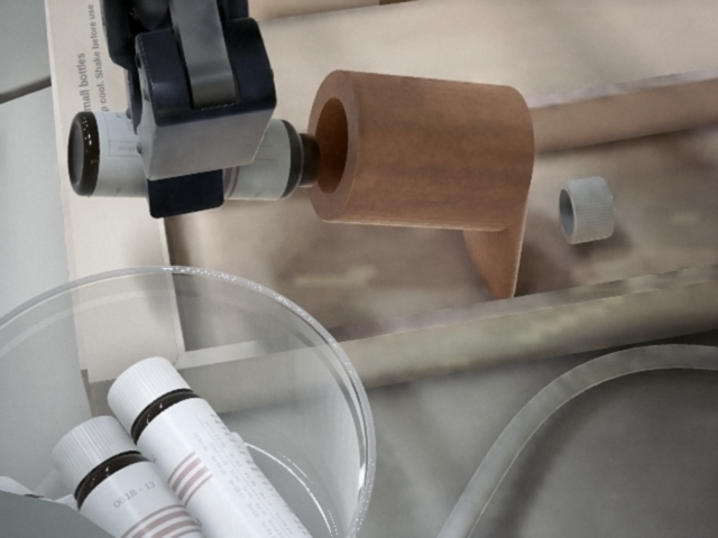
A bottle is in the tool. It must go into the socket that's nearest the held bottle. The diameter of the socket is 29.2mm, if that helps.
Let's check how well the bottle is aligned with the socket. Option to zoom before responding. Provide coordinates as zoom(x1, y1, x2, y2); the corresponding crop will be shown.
zoom(0, 0, 410, 410)
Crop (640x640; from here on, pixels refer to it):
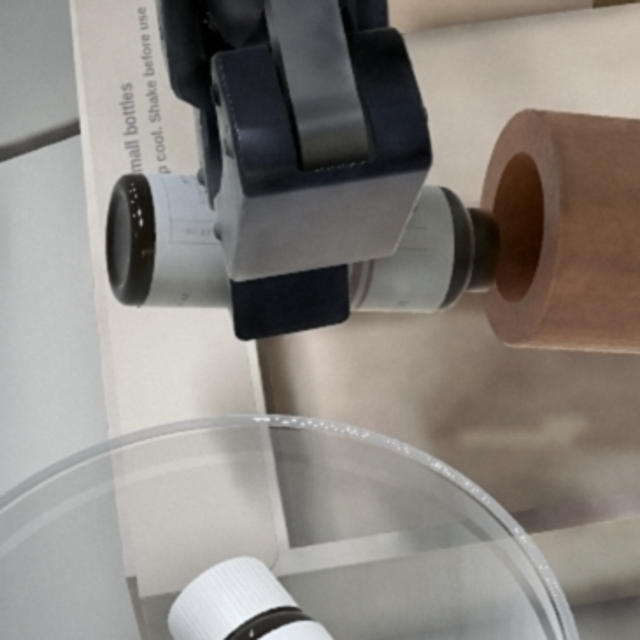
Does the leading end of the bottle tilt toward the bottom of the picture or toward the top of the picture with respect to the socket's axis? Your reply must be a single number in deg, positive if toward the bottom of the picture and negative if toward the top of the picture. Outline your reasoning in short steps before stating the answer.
Leading end at (484, 250)
50 mm back along its center line: (227, 242)
If it were straight, that would be at (225, 231)
The difference has a component of 10.3 px toward the bottom of the picture
At about 5.53 px/mm, that's 10.3 / 5.53 = 1.9 mm
Its rear end leans asin(1.9 / 50) = 2° that way, so its leading end points toward the top of the picture
Final answer: -2
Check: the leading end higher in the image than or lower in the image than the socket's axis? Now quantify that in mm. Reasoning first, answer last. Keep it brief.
Leading end at (484, 250), socket at (516, 227)
Gap along the axis ≈ 7.8 mm
Pushed straight in, it lands at (523, 252)
Its miss has a component of 24.4 px toward the bottom of the picture
Scale that way ≈ 5.23 px/mm
Offset = 24.4 / 5.23 = 4.7 mm
Final answer: lower, 4.7 mm
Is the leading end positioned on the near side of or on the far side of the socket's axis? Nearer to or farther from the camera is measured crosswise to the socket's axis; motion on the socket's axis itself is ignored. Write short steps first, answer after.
Leading end at (484, 250), socket at (516, 227)
Gap along the axis ≈ 7.8 mm
Pushed straight in, it lands at (523, 252)
Its miss has a component of 8.3 px to the near side
Scale that way ≈ 1.83 px/mm
Offset = 8.3 / 1.83 = 4.5 mm
Final answer: near side
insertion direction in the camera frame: [0.93, 0.04, 0.37]
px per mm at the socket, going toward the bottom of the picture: 5.2
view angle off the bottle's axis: 68°
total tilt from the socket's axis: 3°
